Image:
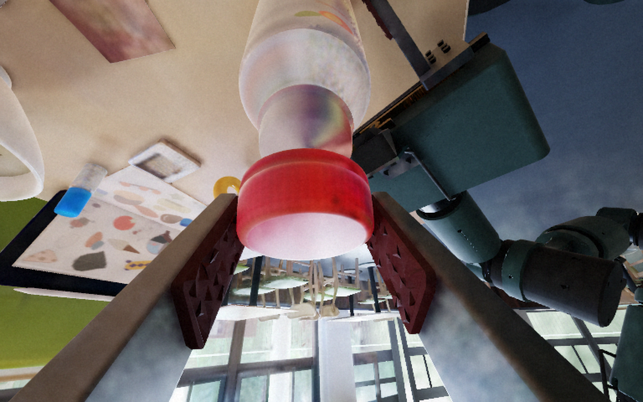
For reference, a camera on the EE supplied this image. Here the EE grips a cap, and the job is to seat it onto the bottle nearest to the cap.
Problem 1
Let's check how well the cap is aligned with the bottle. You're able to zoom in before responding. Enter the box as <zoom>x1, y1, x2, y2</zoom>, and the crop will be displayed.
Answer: <zoom>200, 80, 410, 290</zoom>
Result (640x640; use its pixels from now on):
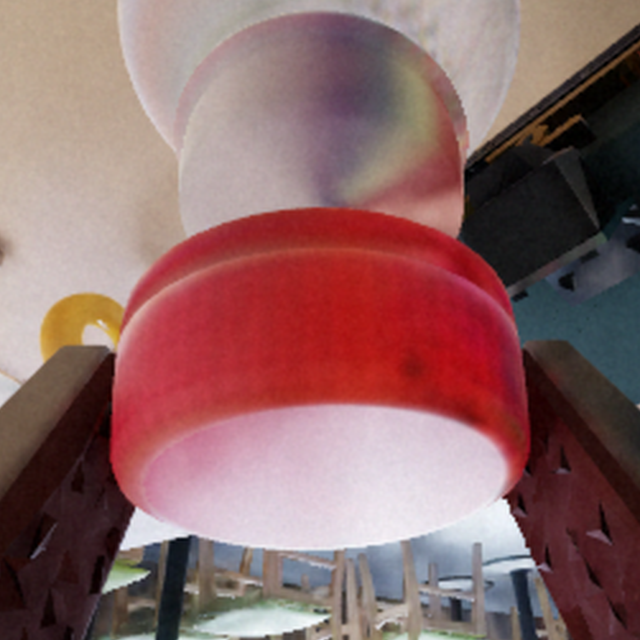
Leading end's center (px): [322, 343]
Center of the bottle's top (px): [323, 224]
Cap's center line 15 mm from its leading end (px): [325, 471]
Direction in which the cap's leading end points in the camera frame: [-0.06, -0.84, 0.53]
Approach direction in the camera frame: [-0.04, -0.84, 0.54]
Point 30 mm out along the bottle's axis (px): [323, 436]
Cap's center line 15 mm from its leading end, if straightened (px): [322, 471]
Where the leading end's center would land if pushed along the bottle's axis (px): [322, 215]
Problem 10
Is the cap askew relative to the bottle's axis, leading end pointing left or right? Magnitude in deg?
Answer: Left, 1°
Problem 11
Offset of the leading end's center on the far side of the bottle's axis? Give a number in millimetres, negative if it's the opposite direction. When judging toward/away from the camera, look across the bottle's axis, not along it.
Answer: -1.5
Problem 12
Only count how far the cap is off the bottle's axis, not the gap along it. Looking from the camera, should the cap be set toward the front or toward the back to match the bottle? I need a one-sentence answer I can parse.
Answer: It should be set toward the back.
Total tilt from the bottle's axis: 1°
